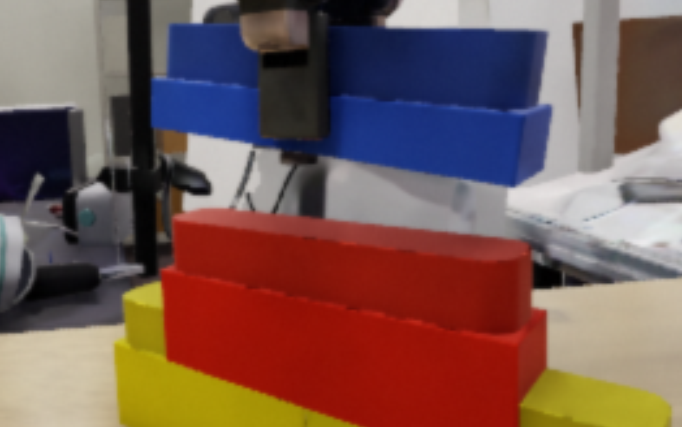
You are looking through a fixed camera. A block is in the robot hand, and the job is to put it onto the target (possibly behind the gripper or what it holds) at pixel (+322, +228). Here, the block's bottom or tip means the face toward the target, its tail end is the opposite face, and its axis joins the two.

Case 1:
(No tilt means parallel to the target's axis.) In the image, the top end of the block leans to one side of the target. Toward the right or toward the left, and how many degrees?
Toward the right, 6°
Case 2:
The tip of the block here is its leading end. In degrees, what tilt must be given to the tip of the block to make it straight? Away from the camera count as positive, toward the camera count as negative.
-4°
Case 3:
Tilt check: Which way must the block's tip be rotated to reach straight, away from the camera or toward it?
The tip must be rotated 4° toward the camera.
